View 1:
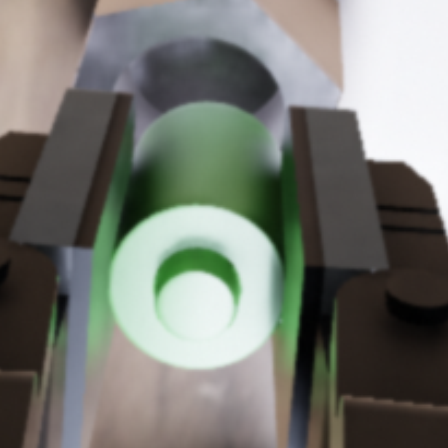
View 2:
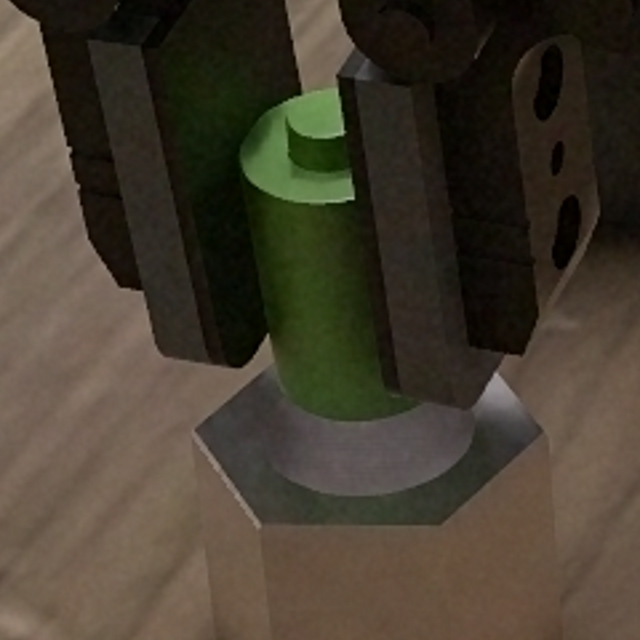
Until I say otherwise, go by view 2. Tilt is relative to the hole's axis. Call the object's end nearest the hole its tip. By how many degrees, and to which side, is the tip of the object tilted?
3° to the right
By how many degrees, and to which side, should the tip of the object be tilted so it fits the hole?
3° to the left
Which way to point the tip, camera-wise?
Toward the camera.
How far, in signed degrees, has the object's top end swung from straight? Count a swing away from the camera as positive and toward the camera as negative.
-3°
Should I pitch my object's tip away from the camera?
No.
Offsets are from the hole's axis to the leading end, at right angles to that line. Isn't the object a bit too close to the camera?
No
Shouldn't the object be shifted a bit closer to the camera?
Yes
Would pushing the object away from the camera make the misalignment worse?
Yes
